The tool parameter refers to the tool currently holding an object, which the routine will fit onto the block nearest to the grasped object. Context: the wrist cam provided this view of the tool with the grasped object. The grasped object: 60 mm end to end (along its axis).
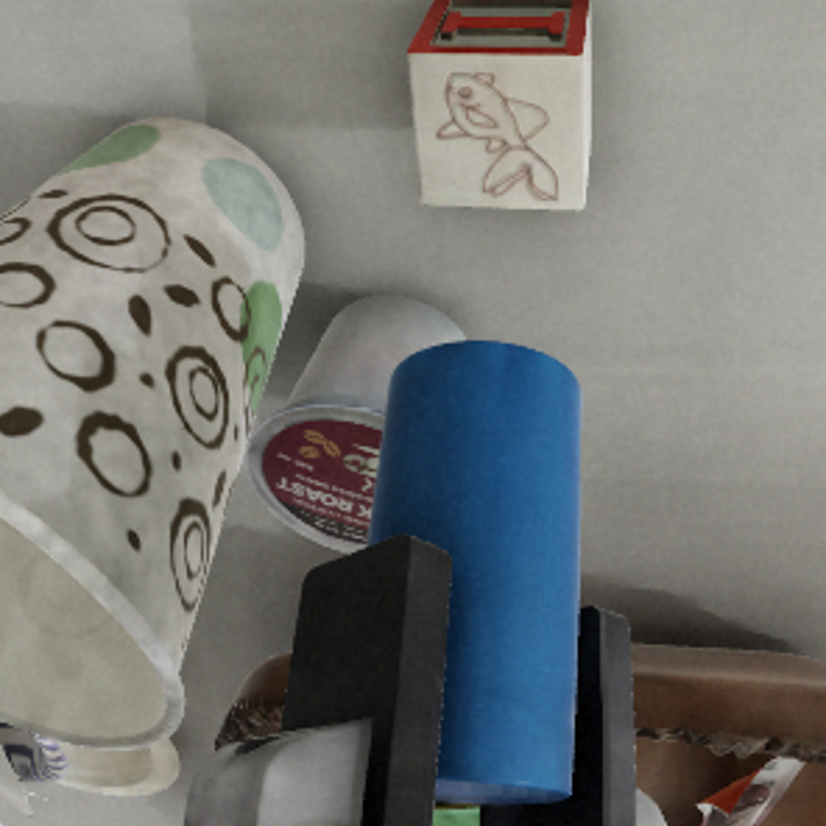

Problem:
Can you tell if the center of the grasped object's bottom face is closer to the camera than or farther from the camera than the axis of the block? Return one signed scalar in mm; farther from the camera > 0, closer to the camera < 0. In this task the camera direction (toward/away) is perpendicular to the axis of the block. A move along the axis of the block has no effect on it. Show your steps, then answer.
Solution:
Leading end at [485, 390], block at [497, 134]
Gap along the axis ≈ 38.8 mm
Pushed straight on, it lands at [515, 245]
Its miss has a component of 104.6 px farther from the camera
Scale that way ≈ 4.77 px/mm
Offset = 104.6 / 4.77 = 21.9 mm
Answer: 21.9

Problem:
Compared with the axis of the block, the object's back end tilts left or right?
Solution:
Right

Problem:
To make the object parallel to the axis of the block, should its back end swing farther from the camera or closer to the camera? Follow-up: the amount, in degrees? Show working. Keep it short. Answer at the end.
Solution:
If it were straight, the object would be seen about 44° from end-on
It's seen about 60° from end-on
Its back end leans 60 - 44 = 16° farther from the camera, so its leading end points closer to the camera
Answer: Closer, 16°

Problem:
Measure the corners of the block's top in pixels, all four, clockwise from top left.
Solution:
[404, 53], [584, 54], [584, 211], [419, 206]

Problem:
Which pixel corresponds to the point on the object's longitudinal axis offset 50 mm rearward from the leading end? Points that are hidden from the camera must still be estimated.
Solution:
[457, 718]

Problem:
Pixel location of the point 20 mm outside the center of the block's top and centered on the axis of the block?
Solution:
[481, 196]
